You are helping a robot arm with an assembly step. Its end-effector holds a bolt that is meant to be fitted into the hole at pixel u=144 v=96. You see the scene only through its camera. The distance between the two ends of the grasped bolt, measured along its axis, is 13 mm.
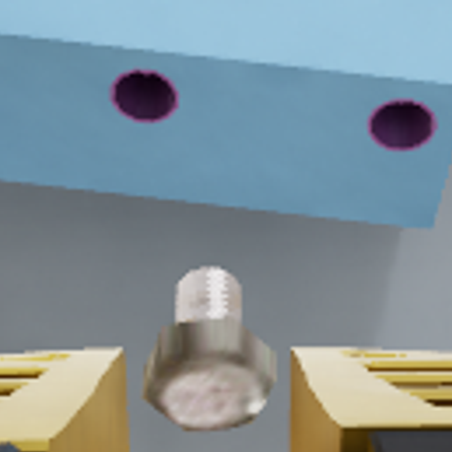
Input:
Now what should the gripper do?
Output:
Swing the bolt's tail end 5 deg left and 6 deg away from the camera, pivoting on its leading end. Shift the bolt 9.6 mm left and 3.4 mm away from the camera. Then push it straight in.

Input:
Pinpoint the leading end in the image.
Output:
(208, 291)

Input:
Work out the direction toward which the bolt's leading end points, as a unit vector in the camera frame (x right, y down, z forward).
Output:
[0.01, -0.70, 0.72]

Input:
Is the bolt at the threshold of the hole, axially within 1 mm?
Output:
No

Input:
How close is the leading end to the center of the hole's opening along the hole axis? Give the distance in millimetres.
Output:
29.6 mm

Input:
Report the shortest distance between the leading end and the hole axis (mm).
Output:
10.2 mm
